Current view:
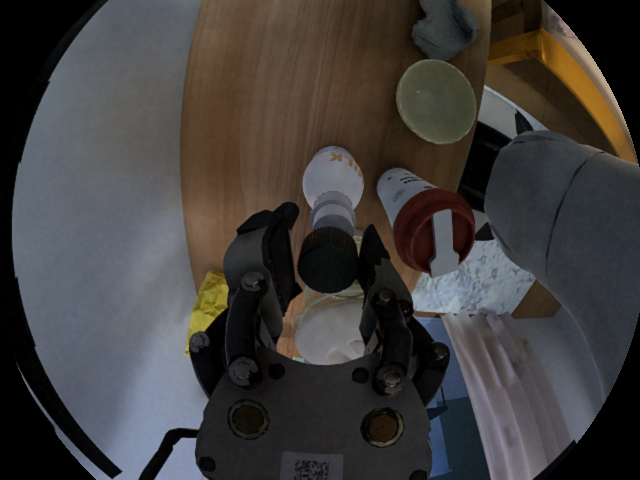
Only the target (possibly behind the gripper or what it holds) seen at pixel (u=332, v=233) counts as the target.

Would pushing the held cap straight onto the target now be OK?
Not yet. Shift the held cap 2.0 mm right and 2.9 mm towards the camera. Then slide it straight on.
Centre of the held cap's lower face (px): (329, 251)
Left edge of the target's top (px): (311, 233)
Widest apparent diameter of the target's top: 42 px
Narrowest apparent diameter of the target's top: 37 px
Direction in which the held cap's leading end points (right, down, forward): [0.05, -0.48, 0.87]
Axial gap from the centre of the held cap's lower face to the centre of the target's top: 15.8 mm
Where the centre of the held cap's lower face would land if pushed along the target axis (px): (329, 237)
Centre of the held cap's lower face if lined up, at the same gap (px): (332, 246)
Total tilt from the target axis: 0.2 degrees
